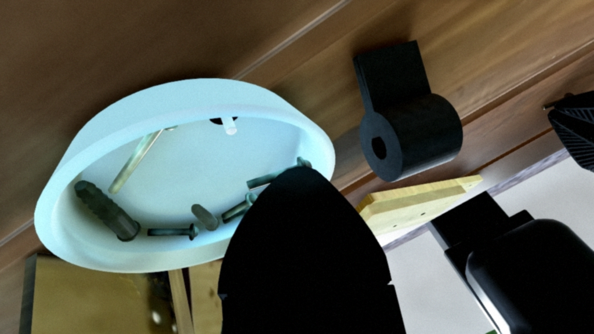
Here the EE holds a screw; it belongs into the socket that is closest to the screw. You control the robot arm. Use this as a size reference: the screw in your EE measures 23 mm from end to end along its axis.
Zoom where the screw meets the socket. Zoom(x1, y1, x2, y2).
zoom(230, 60, 460, 290)
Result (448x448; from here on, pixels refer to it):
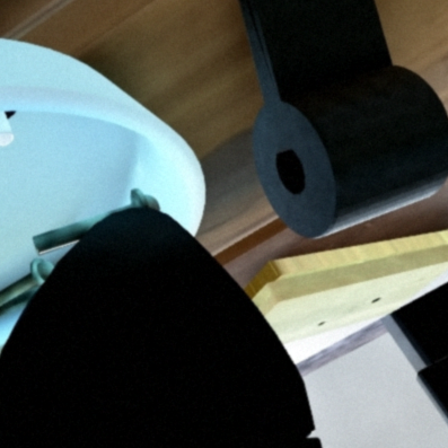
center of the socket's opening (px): (289, 170)
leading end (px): (158, 204)
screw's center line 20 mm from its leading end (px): (50, 241)
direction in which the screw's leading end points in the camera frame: [0.92, -0.31, 0.24]
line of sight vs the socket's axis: 61 deg
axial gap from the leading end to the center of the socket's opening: 27 mm
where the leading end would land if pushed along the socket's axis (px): (288, 161)
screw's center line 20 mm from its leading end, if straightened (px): (50, 241)

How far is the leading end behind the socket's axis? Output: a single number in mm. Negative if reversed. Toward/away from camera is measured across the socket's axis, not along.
0

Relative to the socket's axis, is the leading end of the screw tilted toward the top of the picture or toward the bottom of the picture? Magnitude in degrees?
0 deg
